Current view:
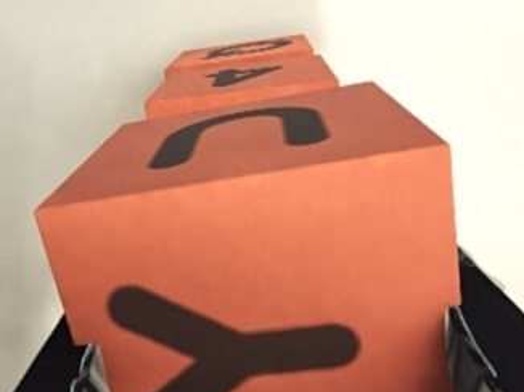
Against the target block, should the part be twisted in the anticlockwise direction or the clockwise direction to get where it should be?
clockwise
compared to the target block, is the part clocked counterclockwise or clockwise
counterclockwise
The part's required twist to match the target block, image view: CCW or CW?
CW
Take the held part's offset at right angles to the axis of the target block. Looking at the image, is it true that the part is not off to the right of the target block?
No
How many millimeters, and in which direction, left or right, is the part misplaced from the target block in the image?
3.5 mm, right
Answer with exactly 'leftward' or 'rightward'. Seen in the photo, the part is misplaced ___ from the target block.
rightward
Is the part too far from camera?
No
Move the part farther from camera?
Yes
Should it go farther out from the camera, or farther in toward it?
Farther out from the camera, 4.3 mm.
